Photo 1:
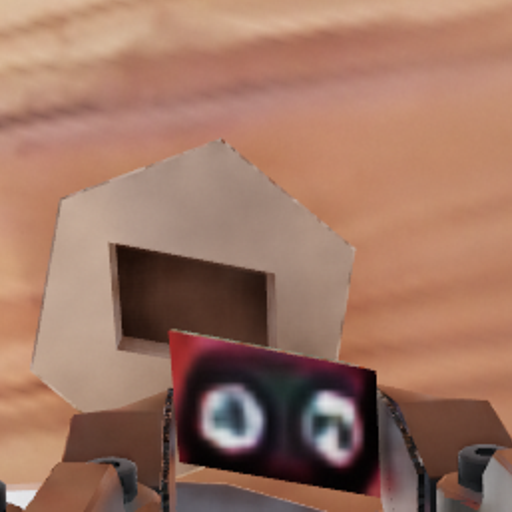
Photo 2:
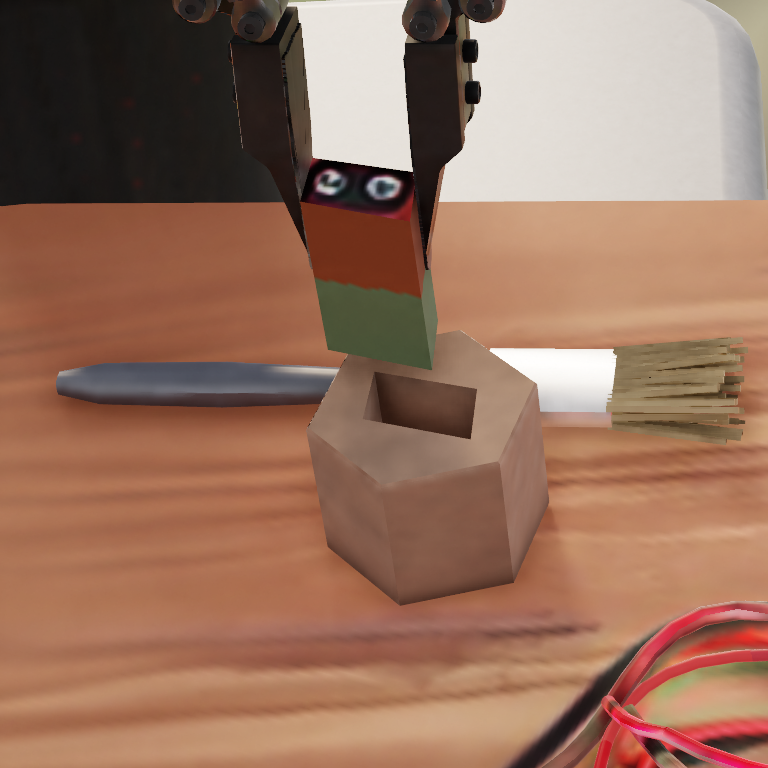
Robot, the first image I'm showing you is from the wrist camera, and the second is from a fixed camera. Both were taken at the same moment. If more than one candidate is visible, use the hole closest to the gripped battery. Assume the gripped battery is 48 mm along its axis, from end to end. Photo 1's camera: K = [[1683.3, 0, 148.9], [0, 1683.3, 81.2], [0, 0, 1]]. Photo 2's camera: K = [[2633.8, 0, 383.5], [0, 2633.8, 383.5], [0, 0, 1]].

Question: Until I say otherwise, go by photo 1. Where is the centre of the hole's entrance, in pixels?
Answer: (192, 309)
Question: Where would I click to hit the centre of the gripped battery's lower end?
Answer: (260, 396)
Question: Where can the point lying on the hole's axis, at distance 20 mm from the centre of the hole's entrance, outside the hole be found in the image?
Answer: (193, 318)
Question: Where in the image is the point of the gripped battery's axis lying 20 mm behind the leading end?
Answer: (265, 403)
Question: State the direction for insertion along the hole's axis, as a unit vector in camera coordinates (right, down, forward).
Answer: [0.02, 0.07, 1.00]
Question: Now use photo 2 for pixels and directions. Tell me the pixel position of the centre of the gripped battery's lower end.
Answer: (384, 336)
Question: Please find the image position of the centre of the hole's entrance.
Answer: (421, 404)
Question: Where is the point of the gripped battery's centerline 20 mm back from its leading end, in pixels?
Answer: (374, 276)
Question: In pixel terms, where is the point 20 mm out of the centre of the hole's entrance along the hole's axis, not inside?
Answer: (412, 341)
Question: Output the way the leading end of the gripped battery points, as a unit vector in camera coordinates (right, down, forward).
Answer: [0.12, 0.69, 0.72]
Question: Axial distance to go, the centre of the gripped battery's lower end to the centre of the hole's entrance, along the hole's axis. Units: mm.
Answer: 9.8 mm
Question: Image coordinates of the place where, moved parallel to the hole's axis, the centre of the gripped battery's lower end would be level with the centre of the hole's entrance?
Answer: (389, 366)
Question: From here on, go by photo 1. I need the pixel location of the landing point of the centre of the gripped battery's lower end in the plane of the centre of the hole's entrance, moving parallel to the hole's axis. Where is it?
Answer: (257, 389)
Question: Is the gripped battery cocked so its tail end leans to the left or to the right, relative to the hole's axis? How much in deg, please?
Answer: 1° left
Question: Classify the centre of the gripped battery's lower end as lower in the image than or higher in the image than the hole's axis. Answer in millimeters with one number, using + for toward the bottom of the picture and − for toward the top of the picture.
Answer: 12.6
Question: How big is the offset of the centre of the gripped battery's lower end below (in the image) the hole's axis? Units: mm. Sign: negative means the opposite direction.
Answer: 12.6
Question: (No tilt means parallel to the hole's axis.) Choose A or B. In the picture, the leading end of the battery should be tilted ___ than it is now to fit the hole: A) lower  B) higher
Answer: B
